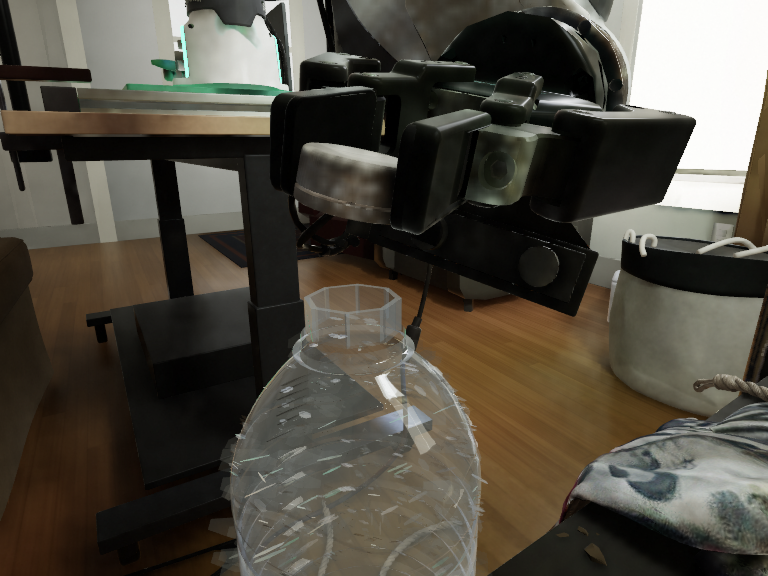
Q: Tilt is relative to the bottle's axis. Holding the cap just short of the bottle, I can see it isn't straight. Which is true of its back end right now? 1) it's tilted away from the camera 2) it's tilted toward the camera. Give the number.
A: 2
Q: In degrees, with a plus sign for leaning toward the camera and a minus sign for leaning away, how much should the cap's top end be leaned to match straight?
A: -5.1°
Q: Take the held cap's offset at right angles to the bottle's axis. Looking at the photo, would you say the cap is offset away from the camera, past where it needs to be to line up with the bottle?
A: Yes
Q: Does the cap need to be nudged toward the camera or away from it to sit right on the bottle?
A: Toward it
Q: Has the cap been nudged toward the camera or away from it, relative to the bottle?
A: Away from it
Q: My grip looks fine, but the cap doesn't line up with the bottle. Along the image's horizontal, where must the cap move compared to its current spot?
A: To the left of it.
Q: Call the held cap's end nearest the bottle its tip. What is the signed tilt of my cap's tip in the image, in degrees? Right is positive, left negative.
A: -12.0°
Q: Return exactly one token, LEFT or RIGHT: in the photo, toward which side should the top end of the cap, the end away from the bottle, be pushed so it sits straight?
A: LEFT
